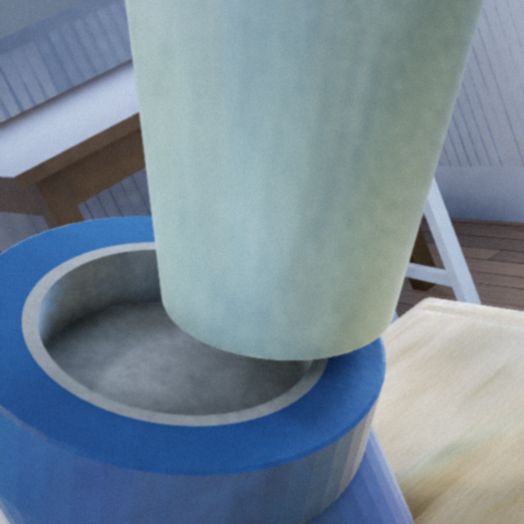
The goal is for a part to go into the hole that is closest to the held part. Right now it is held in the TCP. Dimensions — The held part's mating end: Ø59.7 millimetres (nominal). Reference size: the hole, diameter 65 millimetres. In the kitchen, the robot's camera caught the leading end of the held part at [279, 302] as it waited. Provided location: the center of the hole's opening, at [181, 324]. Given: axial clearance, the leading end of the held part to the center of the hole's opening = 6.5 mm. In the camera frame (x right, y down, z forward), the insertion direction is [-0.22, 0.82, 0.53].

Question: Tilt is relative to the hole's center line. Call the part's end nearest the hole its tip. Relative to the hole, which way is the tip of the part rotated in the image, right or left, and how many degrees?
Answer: Right, 6 degrees
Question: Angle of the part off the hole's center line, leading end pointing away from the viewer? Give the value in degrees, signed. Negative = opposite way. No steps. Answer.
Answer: -6
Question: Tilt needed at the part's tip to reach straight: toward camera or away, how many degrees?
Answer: Away, 6°
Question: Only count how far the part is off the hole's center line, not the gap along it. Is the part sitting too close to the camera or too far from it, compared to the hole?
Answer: Too far
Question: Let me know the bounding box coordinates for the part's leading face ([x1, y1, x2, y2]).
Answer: [161, 252, 392, 363]
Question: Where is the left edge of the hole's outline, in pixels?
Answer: [41, 301]
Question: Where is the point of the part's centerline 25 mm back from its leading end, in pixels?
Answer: [286, 208]
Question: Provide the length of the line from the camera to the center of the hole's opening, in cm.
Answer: 25.8 cm
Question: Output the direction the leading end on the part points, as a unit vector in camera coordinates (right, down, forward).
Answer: [-0.12, 0.89, 0.45]
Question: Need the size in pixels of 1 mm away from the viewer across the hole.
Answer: 2.5
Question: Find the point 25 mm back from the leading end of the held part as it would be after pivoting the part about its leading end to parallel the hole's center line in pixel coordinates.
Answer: [296, 214]
